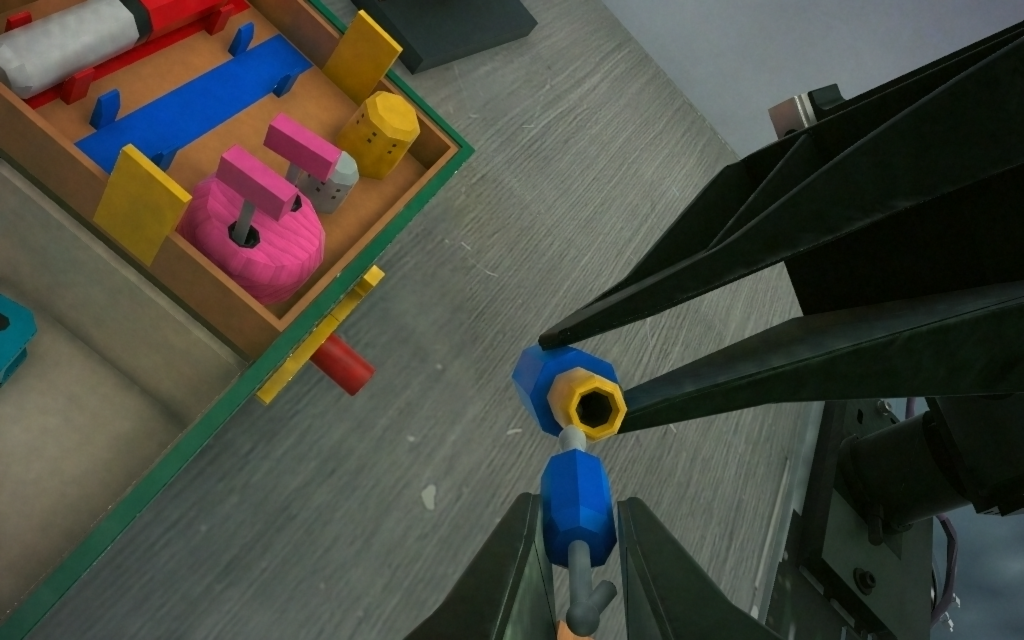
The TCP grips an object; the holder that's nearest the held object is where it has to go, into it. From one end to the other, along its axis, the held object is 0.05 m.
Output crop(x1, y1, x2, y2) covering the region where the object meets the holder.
crop(470, 350, 680, 560)
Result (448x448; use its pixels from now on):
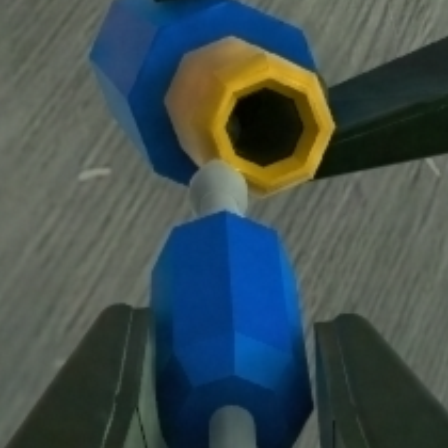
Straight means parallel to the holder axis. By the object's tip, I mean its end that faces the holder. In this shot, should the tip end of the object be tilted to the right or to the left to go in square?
It should be tilted to the left.
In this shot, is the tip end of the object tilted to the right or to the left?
It's tilted to the right.
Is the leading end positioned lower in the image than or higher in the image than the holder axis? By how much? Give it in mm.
2.8 mm lower
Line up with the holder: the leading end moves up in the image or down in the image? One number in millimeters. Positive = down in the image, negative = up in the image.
-2.8
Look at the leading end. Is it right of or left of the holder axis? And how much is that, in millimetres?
4.3 mm left
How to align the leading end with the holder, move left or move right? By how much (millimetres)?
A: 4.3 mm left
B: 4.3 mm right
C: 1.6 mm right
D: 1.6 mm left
B
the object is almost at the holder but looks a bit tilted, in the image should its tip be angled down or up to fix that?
its tip should be angled down.
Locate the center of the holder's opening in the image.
[268, 128]
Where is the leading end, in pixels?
[216, 168]
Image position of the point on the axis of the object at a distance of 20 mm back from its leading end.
[224, 295]
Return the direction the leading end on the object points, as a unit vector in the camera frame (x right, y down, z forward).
[0.05, -0.28, 0.96]
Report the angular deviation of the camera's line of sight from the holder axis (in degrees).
14.0
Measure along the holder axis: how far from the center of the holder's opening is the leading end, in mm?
Unclear when looking along the axis: roughly 0 to 13 mm. A look from the side would help.
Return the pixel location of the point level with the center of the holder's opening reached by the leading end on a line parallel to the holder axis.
[214, 164]
